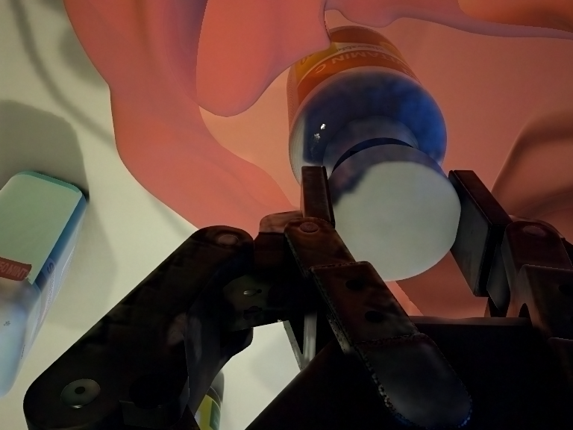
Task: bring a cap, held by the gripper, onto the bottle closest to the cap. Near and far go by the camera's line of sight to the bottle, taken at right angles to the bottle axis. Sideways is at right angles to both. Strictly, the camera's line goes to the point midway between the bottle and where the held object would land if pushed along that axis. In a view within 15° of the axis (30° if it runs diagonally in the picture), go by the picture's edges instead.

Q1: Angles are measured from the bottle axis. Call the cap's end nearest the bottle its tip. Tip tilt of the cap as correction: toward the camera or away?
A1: As correction, the tip should be tilted 4° toward the camera.

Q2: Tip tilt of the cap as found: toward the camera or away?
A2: As found, the tip is tilted 4° away from the camera.

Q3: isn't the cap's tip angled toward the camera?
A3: no

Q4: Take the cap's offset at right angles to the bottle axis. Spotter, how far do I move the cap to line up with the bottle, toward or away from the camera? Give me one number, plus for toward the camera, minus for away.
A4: +2 mm

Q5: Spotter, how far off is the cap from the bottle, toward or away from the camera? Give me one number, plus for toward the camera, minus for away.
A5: -2 mm

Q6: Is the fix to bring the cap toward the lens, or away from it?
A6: Toward the lens, 2 mm.
